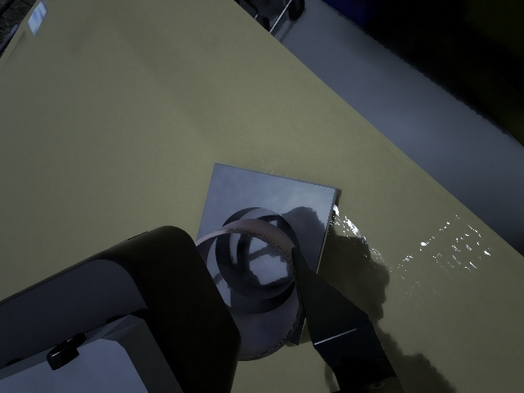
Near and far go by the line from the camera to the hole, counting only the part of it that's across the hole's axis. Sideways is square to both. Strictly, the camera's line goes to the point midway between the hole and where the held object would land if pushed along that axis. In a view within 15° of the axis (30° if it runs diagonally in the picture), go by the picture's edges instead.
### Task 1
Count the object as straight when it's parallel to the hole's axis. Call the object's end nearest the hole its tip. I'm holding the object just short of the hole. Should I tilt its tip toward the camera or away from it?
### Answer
Toward the camera.
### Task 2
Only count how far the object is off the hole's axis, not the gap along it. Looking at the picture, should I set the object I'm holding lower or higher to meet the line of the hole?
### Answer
higher
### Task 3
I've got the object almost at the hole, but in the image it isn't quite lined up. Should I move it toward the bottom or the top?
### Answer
top
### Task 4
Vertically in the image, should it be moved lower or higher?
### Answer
Higher
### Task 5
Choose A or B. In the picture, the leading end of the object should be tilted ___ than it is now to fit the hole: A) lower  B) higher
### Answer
A
